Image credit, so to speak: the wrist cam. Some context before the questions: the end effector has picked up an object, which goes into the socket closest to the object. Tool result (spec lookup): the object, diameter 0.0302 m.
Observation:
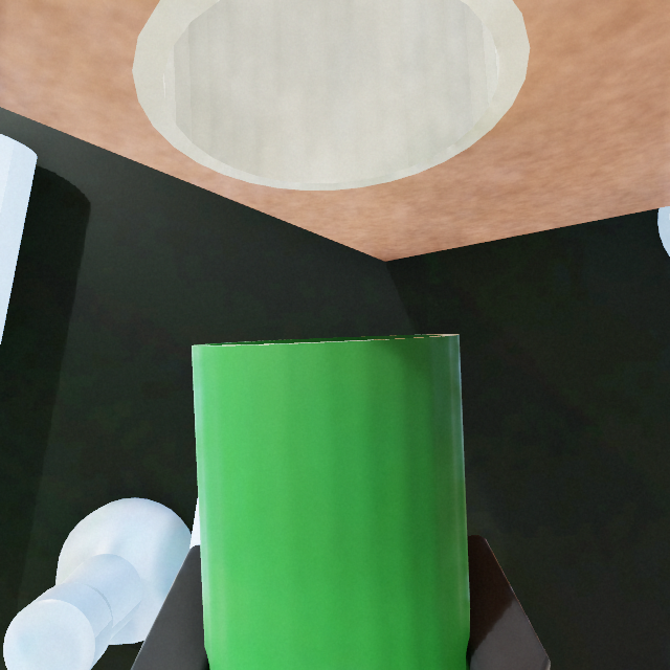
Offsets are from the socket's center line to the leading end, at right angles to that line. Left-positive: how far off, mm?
2.1 mm
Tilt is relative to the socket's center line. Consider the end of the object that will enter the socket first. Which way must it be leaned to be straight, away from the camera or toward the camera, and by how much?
Away from the camera, 4°
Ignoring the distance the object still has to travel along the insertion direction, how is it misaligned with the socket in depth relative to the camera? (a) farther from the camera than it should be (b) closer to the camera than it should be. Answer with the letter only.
a
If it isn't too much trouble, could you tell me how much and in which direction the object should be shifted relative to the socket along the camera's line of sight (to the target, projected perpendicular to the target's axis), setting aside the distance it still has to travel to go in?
4.9 mm toward the camera
